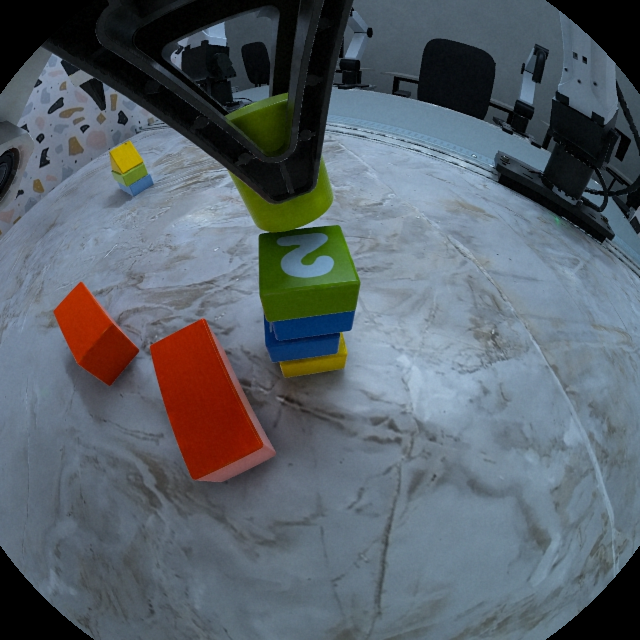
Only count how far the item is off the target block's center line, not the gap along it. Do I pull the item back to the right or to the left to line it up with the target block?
right

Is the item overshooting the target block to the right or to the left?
left

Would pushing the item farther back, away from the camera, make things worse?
Yes

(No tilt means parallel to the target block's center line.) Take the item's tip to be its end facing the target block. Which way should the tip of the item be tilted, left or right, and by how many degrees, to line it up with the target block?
Left, 15 degrees

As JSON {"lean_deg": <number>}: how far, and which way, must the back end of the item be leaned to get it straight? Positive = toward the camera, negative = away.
{"lean_deg": 2}

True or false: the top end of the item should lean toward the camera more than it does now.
True
